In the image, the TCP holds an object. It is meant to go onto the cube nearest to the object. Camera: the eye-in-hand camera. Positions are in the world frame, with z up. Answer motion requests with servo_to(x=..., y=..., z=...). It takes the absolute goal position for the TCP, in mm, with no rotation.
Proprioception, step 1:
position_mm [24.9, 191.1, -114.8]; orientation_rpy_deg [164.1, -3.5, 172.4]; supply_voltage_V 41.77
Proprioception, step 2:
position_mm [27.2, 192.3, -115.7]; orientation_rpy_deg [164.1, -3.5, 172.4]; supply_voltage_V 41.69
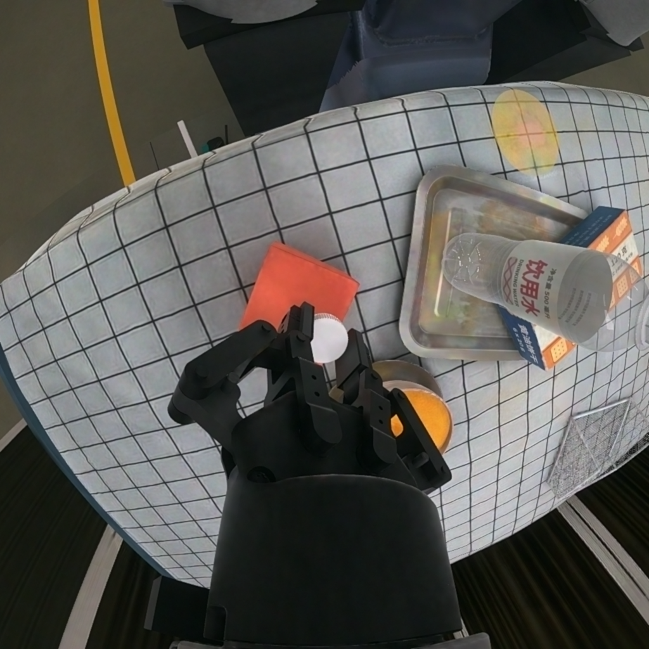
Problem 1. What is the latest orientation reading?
[164.1, -3.5, 172.4]
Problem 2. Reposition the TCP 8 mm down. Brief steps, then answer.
Now at [27.2, 192.3, -115.7]
Move by [0.0, 0.0, -8.0]
x: 27.2 + 0.0 = 27.2
y: 192.3 + 0.0 = 192.3
z: -115.7 - 8.0 = -123.7
=> servo_to(x=27.2, y=192.3, z=-123.7)
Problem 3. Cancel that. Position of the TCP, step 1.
[24.9, 191.1, -114.8]
